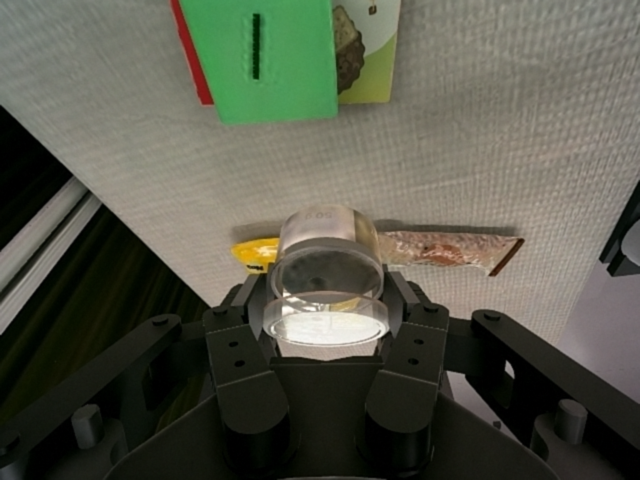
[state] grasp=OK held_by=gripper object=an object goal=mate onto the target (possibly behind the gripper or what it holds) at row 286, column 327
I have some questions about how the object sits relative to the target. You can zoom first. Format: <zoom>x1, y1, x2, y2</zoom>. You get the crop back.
<zoom>220, 170, 420, 370</zoom>
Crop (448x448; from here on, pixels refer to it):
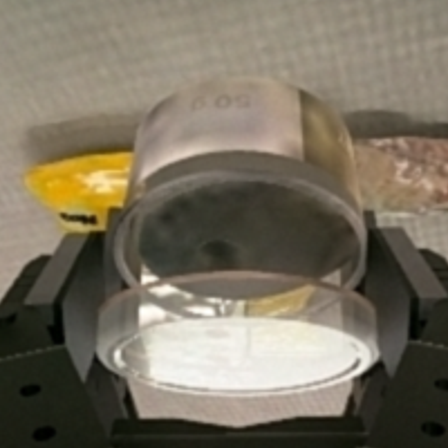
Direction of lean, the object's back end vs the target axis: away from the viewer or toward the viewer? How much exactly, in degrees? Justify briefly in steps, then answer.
If it were straight, the object would be seen about 59° from end-on
It's seen about 71° from end-on
Its back end leans 71 - 59 = 12° away from the viewer, so its leading end points toward the viewer
So: 12° away
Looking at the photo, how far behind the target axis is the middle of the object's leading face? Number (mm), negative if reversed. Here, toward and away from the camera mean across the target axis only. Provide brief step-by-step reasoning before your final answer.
Leading end at (237, 326), target at (241, 261)
Gap along the axis ≈ 13.1 mm
Pushed straight on, it lands at (238, 277)
Its miss has a component of 16.0 px away from the viewer
Scale that way ≈ 2.5 px/mm
Offset = 16.0 / 2.5 = 6.4 mm
So: 6.4
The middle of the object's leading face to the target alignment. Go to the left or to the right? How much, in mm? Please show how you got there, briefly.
Leading end at (237, 326), target at (241, 261)
Gap along the axis ≈ 13.1 mm
Pushed straight on, it lands at (238, 277)
Its miss has a component of 2.8 px to the left
Scale that way ≈ 4.29 px/mm
Offset = 2.8 / 4.29 = 0.7 mm
So: 0.7 mm right
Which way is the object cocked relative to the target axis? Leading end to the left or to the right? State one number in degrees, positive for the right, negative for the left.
-1
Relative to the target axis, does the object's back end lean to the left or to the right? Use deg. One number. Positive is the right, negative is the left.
1
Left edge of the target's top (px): (112, 260)
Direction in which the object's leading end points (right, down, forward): [0.01, -0.85, 0.53]
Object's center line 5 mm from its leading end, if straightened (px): (237, 346)
